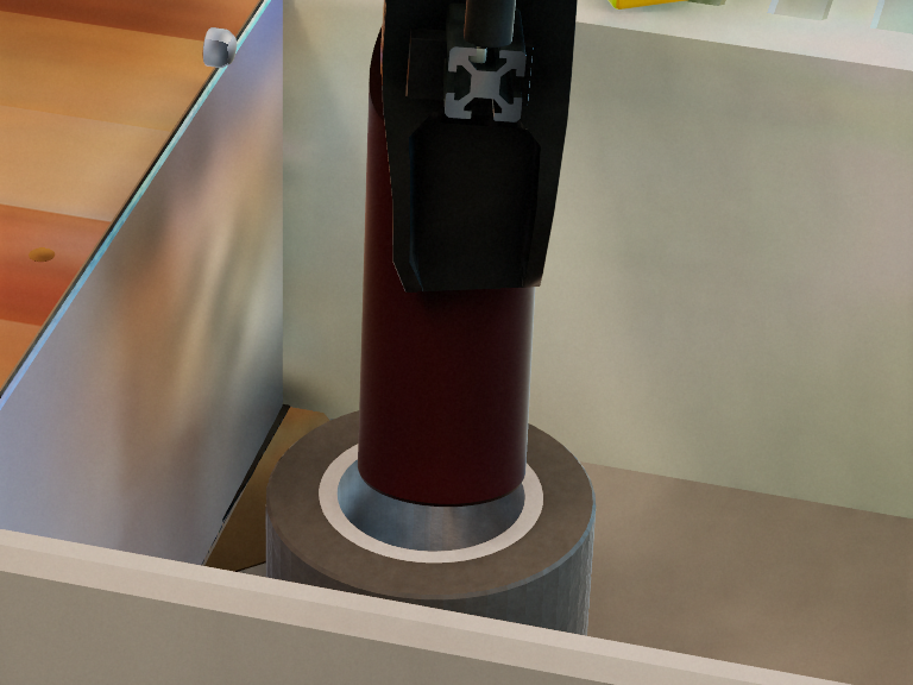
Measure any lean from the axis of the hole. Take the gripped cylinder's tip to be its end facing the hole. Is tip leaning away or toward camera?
toward
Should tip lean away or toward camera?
away
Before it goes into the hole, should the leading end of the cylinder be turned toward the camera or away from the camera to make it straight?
away
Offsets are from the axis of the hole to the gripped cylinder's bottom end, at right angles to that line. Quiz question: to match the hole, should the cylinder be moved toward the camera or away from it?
Away from it
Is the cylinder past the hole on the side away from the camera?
No
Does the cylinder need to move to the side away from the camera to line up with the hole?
Yes
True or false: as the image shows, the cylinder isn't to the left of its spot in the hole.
True
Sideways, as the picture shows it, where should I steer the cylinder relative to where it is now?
Further left
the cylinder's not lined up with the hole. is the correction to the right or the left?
to the left
